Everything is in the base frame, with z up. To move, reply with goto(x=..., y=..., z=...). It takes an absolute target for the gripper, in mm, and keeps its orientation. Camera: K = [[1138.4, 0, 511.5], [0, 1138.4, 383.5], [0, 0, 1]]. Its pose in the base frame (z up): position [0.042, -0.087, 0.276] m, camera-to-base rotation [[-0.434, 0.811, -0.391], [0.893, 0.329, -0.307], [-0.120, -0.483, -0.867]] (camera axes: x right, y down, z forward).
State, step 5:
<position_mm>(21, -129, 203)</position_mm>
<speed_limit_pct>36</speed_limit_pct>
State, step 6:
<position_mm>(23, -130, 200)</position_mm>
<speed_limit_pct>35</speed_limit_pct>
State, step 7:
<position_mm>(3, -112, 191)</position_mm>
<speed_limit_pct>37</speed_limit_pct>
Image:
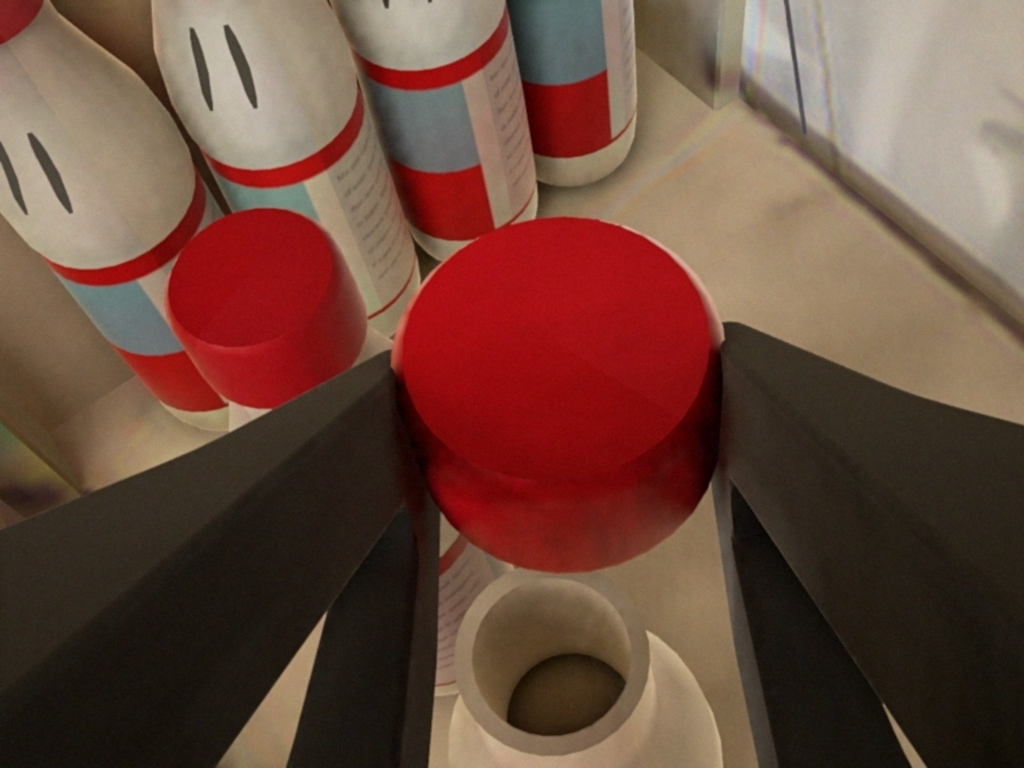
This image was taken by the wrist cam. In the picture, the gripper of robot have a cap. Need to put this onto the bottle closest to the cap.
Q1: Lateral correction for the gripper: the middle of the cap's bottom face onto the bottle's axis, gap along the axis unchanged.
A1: goto(x=13, y=-113, z=191)
